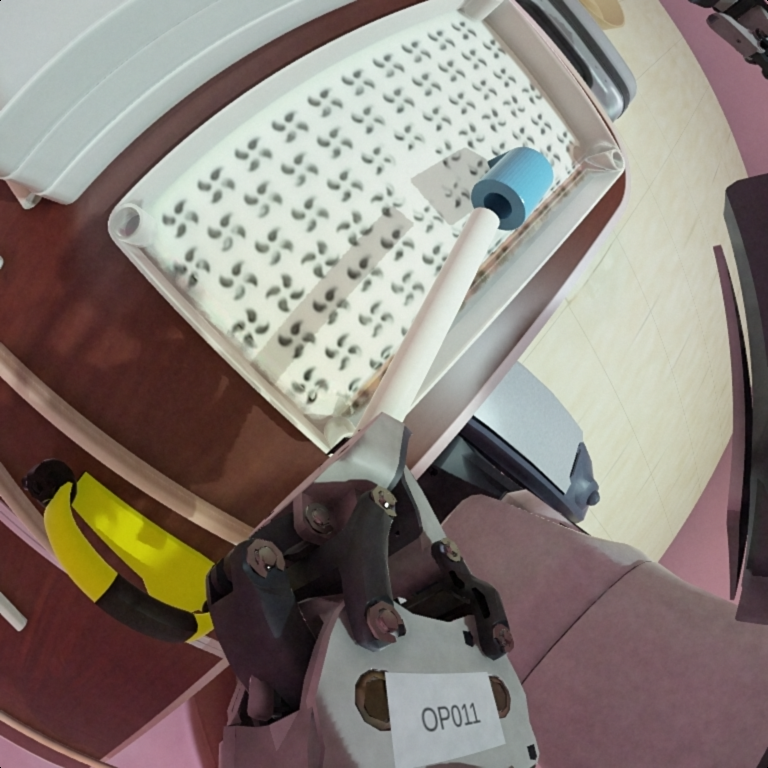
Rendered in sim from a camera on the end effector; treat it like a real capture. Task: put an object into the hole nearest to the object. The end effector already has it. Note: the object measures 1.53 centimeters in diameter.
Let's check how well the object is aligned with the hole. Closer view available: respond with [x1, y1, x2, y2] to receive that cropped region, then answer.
[390, 170, 540, 320]
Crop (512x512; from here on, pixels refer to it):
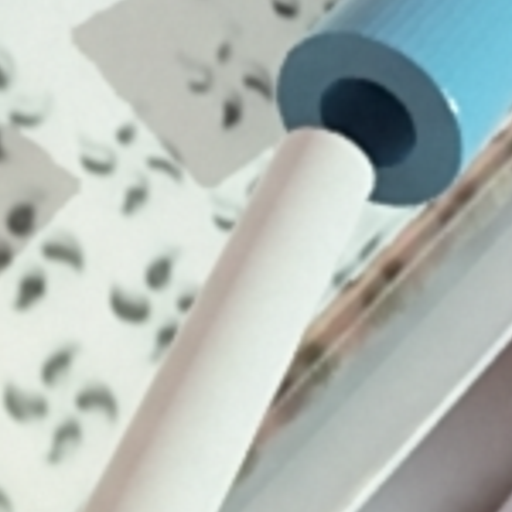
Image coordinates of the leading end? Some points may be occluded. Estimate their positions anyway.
(325, 165)
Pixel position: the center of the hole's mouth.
(367, 122)
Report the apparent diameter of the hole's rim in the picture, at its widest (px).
108
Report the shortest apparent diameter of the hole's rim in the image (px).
76
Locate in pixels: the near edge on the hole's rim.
(393, 93)
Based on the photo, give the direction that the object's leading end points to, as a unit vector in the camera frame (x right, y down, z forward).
[0.46, -0.87, 0.20]
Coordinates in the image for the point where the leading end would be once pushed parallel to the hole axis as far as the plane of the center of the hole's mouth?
(375, 108)
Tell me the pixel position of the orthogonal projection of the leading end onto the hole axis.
(317, 180)
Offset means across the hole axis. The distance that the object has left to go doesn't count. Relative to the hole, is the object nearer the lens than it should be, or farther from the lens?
Nearer
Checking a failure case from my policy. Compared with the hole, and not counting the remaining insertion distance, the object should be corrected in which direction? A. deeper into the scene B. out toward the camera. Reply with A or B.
A
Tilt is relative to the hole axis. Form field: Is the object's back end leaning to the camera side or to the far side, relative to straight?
The back end leans 3° to the far side.
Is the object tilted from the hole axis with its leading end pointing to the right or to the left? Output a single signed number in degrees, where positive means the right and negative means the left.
-10
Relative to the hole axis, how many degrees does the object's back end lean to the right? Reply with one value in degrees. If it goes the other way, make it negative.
+10
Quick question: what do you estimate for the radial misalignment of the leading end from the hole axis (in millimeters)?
3.7
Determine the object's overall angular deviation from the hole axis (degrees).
11
